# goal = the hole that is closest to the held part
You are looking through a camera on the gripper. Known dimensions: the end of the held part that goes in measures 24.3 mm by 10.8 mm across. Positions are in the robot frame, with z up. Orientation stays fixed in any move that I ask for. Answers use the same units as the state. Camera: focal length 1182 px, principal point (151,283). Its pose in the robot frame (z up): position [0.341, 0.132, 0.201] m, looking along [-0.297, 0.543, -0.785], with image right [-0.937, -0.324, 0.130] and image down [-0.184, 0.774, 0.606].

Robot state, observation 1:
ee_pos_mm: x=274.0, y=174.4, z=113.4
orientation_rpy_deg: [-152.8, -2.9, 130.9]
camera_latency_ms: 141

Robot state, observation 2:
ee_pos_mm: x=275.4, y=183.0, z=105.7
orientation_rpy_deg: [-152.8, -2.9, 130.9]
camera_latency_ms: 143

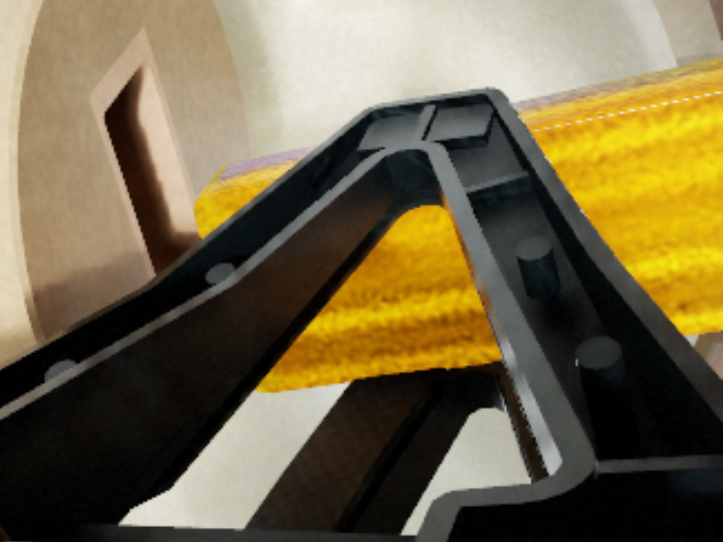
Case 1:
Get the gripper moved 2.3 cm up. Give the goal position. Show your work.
Now at x=275.4, y=183.0, z=105.7
Move by x=0.0, y=0.0, z=23.0
x: 275.4 + 0.0 = 275.4
y: 183.0 + 0.0 = 183.0
z: 105.7 + 23.0 = 128.7
Answer: x=275.4, y=183.0, z=128.7
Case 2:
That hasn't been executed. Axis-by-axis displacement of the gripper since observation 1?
x=1.4, y=8.6, z=-7.7
